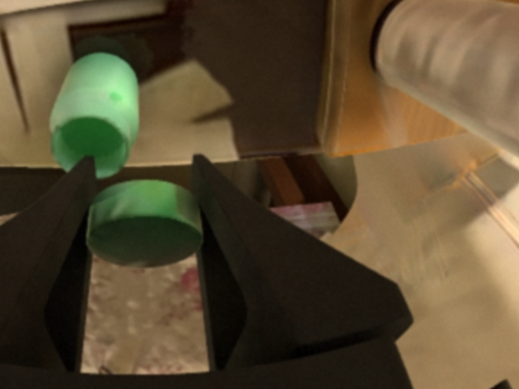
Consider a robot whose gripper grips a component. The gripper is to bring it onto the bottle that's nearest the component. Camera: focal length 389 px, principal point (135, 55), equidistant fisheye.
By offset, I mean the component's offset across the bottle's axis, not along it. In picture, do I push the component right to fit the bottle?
No
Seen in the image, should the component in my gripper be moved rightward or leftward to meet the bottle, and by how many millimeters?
Leftward, 16.8 mm
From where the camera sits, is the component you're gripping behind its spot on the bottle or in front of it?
Behind
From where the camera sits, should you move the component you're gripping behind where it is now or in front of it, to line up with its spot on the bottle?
In front
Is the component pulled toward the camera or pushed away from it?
pushed
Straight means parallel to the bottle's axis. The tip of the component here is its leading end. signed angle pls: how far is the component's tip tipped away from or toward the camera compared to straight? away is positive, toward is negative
-14°
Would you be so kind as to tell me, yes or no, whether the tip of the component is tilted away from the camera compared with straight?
No
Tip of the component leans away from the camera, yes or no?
No
